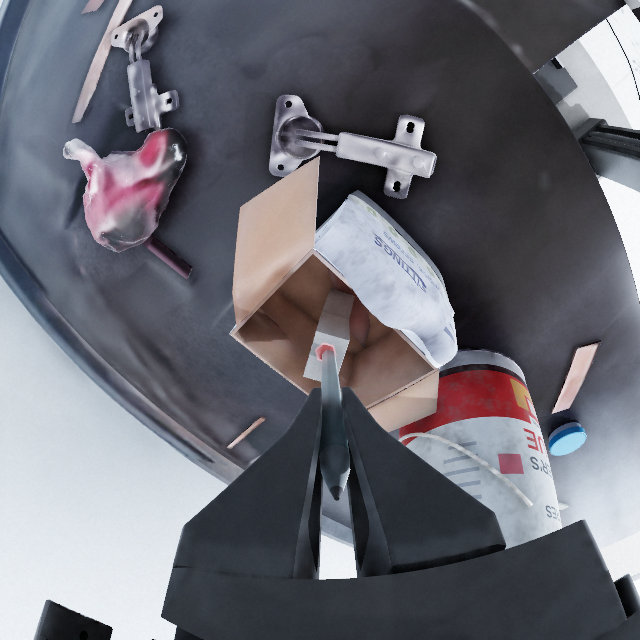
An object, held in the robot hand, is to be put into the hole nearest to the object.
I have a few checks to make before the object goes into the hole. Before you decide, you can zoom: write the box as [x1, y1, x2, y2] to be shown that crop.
[280, 300, 380, 400]
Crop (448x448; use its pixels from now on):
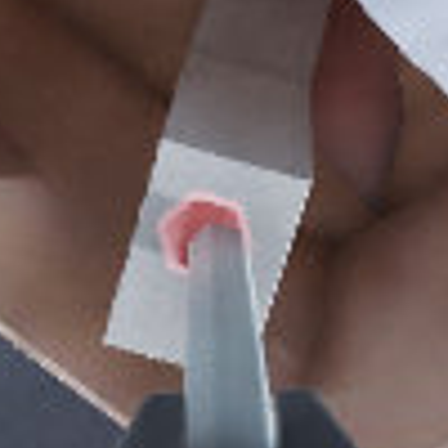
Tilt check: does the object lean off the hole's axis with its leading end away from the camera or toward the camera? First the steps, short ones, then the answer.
If it were straight, the object would be seen about 23° from end-on
It's seen about 14° from end-on
Its rear end leans 23 - 14 = 9° toward the camera, so its leading end points away from the camera
Final answer: Away
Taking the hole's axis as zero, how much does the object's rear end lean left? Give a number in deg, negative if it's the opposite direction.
-3
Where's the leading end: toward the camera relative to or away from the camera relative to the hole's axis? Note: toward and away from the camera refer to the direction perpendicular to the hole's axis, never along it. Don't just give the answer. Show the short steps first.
Leading end at (218, 251), hole at (205, 236)
Gap along the axis ≈ 1.3 mm
Pushed straight in, it lands at (219, 248)
Its miss has a component of 8.9 px away from the camera
Scale that way ≈ 6.59 px/mm
Offset = 8.9 / 6.59 = 1.4 mm
Final answer: Away
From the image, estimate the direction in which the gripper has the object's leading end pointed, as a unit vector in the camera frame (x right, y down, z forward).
[0.01, -0.13, 0.99]
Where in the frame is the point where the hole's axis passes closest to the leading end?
(204, 240)
